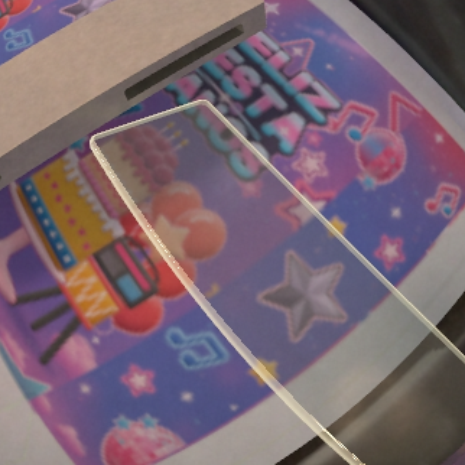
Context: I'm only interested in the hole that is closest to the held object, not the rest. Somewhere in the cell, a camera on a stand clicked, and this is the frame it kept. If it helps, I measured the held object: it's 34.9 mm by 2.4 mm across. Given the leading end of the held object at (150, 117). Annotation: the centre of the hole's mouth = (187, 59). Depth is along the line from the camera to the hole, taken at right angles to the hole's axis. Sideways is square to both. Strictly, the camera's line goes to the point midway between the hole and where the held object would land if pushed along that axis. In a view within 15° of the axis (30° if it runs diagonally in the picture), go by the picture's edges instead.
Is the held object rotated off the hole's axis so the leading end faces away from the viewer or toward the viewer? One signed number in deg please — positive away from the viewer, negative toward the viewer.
-8
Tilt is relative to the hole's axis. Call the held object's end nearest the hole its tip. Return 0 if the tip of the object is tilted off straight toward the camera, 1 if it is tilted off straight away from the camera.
0
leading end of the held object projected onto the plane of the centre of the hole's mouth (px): (145, 110)
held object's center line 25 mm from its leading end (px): (210, 189)
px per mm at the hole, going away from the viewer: 2.9
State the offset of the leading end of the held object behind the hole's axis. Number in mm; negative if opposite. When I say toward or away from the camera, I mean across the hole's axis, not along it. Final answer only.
3
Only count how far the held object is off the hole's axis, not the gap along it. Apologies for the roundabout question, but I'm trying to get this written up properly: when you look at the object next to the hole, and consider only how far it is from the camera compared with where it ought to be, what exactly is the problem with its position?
It's too far from the camera
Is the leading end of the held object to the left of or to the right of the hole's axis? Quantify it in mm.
17 mm left
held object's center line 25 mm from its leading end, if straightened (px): (204, 185)
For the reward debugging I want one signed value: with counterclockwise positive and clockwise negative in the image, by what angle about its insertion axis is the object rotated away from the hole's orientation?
-23°
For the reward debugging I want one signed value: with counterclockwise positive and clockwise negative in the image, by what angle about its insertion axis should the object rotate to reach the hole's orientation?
23°
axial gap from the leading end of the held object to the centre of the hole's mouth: 3 mm
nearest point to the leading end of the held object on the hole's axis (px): (193, 65)
